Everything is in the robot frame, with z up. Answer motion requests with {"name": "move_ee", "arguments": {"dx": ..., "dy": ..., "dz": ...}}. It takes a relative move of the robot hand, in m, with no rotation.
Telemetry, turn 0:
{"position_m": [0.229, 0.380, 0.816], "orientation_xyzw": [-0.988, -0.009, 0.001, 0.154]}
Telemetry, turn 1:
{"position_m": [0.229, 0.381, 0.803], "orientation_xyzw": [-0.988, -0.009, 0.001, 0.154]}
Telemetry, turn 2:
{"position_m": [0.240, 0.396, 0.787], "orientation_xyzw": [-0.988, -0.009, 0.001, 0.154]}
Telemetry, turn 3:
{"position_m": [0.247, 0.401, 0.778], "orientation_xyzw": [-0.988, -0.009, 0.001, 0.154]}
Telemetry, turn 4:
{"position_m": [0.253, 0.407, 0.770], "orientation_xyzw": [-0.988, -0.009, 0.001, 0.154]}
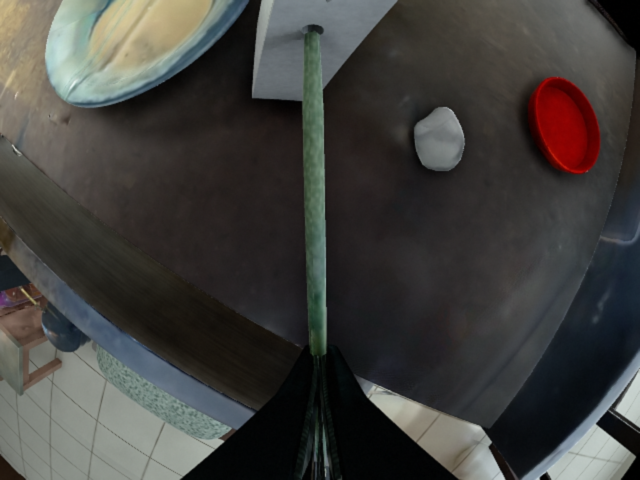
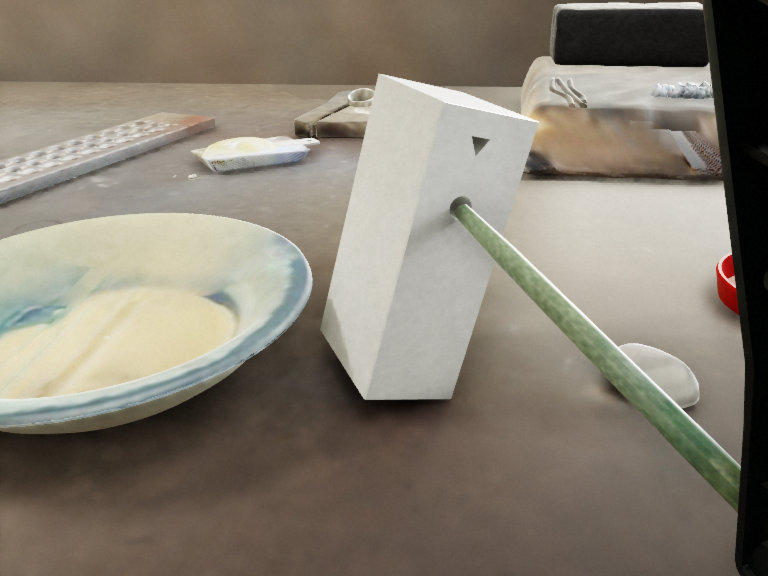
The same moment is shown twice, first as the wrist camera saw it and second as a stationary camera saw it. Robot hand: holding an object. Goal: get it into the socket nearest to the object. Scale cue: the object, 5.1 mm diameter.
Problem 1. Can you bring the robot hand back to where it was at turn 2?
{"name": "move_ee", "arguments": {"dx": -0.013, "dy": -0.011, "dz": 0.017}}

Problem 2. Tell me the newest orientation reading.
[-0.988, -0.009, 0.001, 0.154]
